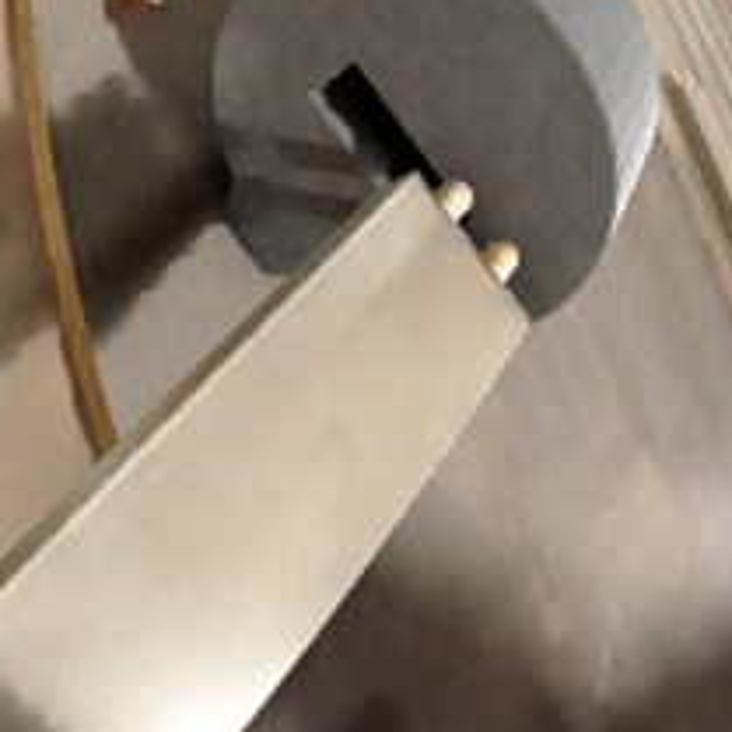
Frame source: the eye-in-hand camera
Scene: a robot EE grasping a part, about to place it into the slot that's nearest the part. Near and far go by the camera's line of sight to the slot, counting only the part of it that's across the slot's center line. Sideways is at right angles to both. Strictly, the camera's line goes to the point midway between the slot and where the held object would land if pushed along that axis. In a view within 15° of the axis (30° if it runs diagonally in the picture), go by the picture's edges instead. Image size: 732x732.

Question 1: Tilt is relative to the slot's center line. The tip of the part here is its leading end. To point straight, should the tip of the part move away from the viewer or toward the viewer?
away

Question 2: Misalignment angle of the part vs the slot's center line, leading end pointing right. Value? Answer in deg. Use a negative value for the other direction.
1

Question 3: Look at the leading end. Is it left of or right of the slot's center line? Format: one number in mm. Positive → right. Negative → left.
28.9
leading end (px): [482, 222]
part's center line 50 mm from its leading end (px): [370, 358]
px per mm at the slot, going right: 3.9
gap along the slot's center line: 2.4 mm
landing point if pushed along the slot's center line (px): [486, 217]
